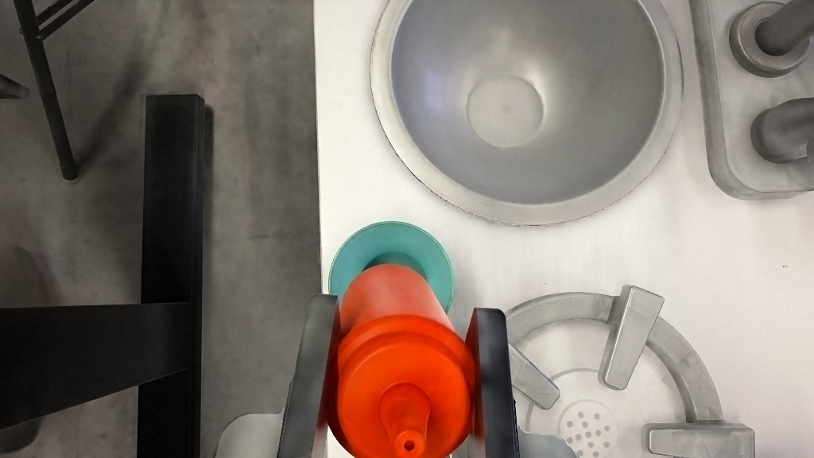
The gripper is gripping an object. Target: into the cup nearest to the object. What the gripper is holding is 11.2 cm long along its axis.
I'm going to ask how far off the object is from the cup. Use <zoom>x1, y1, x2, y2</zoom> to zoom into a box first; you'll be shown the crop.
<zoom>240, 128, 570, 458</zoom>
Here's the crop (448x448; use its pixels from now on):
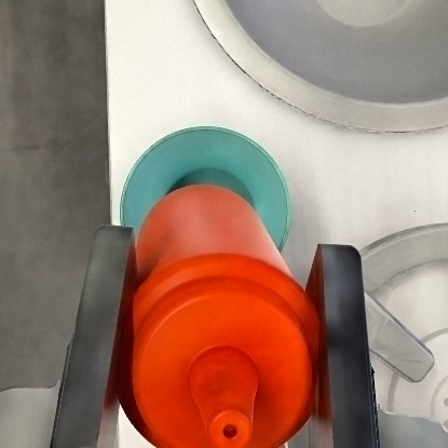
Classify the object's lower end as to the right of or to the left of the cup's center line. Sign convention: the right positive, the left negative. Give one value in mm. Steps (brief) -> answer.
Leading end at [202, 247], cup at [205, 211]
Gap along the axis ≈ 8.3 mm
Pushed straight in, it lands at [202, 247]
Its miss has a component of 2.6 px to the left
Scale that way ≈ 3.54 px/mm
Offset = 2.6 / 3.54 = 0.7 mm
Final answer: -0.7
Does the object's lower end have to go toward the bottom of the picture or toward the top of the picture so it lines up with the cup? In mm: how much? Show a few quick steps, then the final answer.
Leading end at [202, 247], cup at [205, 211]
Gap along the axis ≈ 8.3 mm
Pushed straight in, it lands at [202, 247]
Its miss has a component of 36.2 px toward the bottom of the picture
Scale that way ≈ 3.57 px/mm
Offset = 36.2 / 3.57 = 10.1 mm
Final answer: 10.1 mm up
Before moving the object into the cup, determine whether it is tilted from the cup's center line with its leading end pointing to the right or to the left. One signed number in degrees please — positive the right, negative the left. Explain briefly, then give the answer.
Leading end at [202, 247]
50 mm back along its center line: [210, 299]
If it were straight, that would be at [197, 251]
The difference has a component of 13.1 px to the right
At about 4.84 px/mm, that's 13.1 / 4.84 = 2.7 mm
Its rear end leans asin(2.7 / 50) = 3° that way, so its leading end points to the left
Final answer: -3
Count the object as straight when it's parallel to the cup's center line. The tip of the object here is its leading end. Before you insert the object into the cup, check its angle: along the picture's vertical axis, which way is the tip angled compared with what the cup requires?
Up
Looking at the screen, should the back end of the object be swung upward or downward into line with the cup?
upward
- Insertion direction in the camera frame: [-0.01, 0.13, 0.99]
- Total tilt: 12 degrees
